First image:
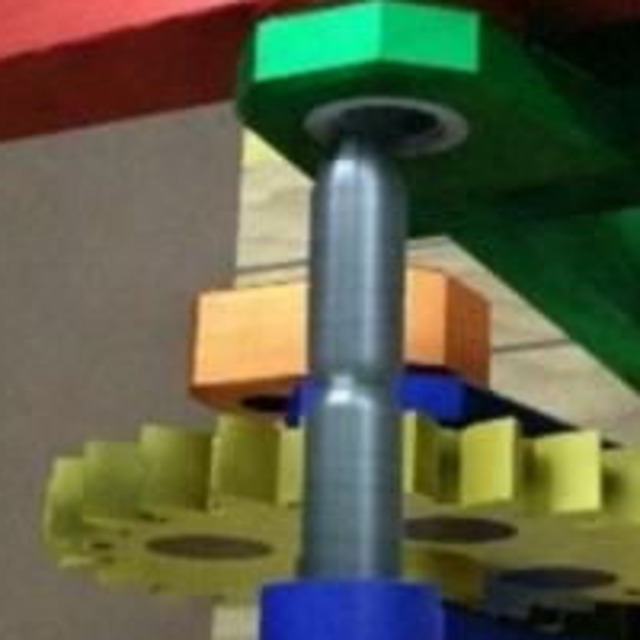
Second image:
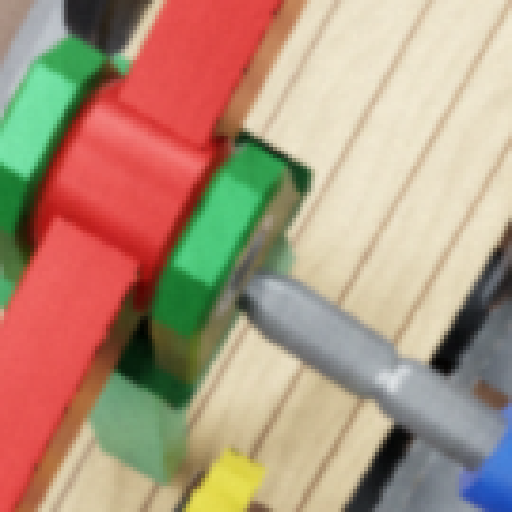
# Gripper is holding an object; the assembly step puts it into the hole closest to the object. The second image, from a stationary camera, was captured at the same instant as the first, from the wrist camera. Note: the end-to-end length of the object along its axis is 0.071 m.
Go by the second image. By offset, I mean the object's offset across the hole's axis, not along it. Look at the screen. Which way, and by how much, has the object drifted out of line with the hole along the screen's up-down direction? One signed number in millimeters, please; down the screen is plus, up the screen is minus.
+1.7 mm

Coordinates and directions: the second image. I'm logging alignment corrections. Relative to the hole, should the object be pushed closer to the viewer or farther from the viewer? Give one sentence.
It should be pushed farther from the viewer.

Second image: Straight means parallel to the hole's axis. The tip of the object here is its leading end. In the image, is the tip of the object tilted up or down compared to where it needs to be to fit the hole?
up

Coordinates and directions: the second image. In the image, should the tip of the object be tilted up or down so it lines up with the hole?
down

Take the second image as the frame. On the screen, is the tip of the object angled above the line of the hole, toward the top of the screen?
Yes

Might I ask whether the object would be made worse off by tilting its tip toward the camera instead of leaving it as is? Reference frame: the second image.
Yes
